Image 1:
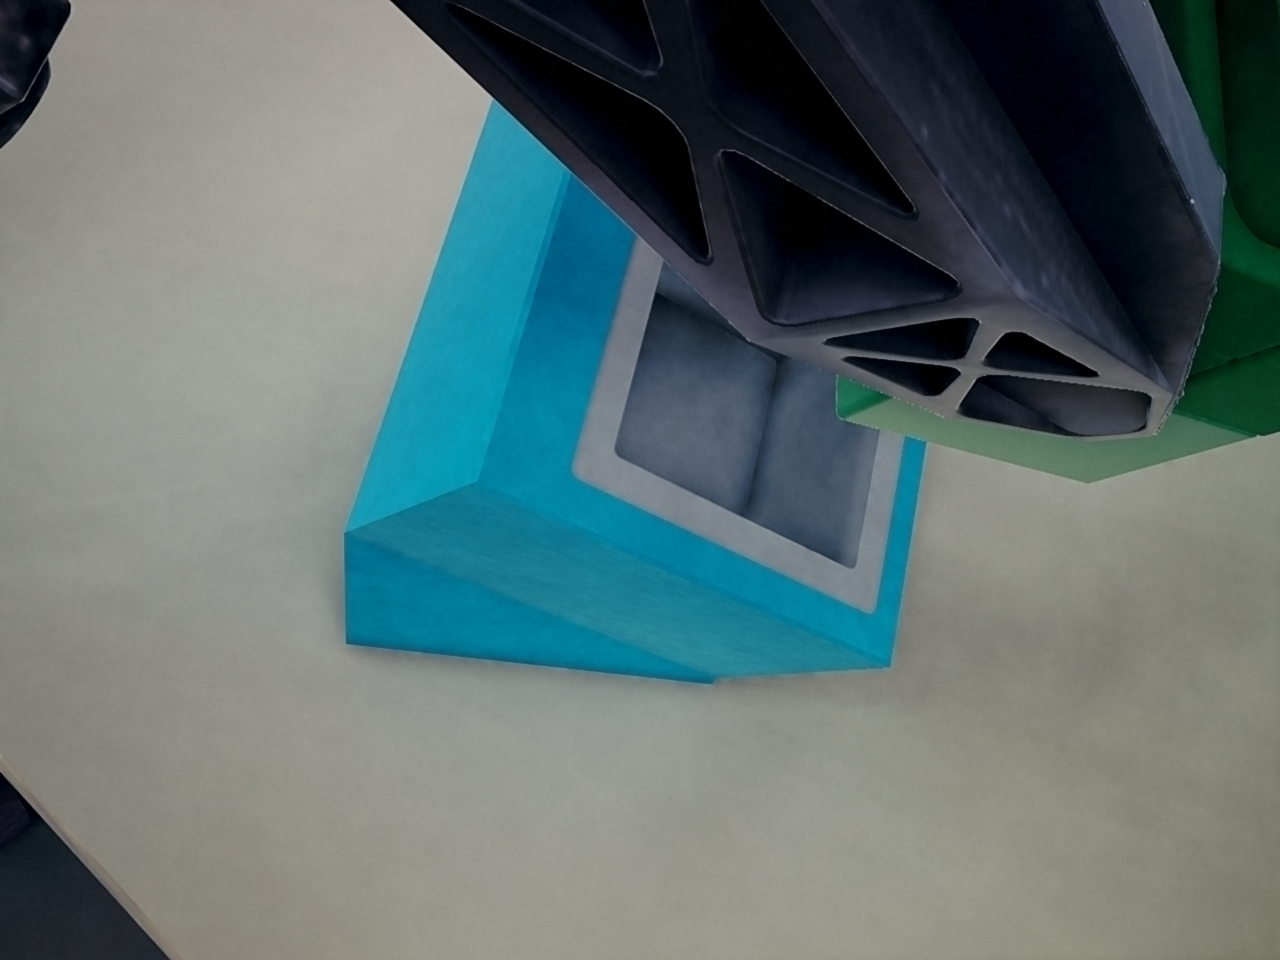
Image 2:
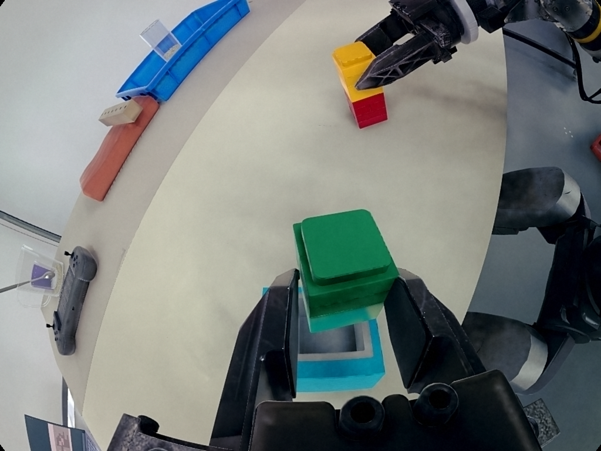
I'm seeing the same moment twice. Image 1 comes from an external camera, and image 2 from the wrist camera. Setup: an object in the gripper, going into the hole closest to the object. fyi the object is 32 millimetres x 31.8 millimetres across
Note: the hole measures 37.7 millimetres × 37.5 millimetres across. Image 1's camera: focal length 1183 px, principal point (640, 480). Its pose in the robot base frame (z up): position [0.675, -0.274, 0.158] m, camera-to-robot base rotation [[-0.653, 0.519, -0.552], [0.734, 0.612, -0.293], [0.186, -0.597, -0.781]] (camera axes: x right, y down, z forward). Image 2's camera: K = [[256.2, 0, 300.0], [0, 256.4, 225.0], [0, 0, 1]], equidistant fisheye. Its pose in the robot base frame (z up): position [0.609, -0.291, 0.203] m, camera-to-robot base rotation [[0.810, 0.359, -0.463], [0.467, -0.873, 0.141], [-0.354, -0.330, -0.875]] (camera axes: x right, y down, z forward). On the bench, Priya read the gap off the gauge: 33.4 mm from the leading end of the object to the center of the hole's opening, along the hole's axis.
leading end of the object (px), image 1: (969, 302)
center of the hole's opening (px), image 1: (771, 376)
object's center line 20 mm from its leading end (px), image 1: (1133, 219)
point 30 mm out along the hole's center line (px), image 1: (959, 305)
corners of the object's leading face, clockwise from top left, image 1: (843, 111), (1081, 205), (1091, 486), (834, 418)
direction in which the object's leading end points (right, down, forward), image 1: [-0.45, 0.22, 0.86]
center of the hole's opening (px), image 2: (329, 323)
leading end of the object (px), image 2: (336, 295)
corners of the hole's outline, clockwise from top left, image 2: (297, 298), (357, 295), (365, 350), (297, 353)
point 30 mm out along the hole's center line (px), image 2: (332, 296)
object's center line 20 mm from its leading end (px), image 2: (340, 274)
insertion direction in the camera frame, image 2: [0.05, 0.75, 0.66]
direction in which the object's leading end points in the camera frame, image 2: [0.05, 0.66, 0.75]
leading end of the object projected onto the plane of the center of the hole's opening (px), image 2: (332, 326)
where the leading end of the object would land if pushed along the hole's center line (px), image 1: (756, 382)

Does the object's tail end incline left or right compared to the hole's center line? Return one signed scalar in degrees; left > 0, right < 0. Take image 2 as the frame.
-1

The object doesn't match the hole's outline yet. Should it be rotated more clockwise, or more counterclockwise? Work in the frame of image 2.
It should be rotated more clockwise.

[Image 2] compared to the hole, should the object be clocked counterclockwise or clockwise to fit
clockwise

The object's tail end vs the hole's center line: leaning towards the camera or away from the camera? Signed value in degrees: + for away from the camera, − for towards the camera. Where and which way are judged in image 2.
-7

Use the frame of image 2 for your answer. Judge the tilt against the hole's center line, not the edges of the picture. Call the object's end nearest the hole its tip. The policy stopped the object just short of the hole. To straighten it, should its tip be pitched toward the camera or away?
Its tip should be pitched toward the camera.

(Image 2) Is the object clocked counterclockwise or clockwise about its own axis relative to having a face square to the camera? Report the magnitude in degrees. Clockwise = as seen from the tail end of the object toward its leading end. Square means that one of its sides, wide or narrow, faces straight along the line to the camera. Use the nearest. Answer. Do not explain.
22° counterclockwise

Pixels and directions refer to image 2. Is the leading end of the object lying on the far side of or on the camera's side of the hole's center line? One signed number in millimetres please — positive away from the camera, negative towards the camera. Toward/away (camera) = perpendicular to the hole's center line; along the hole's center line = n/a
-1.6

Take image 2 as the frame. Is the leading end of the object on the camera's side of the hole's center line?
yes
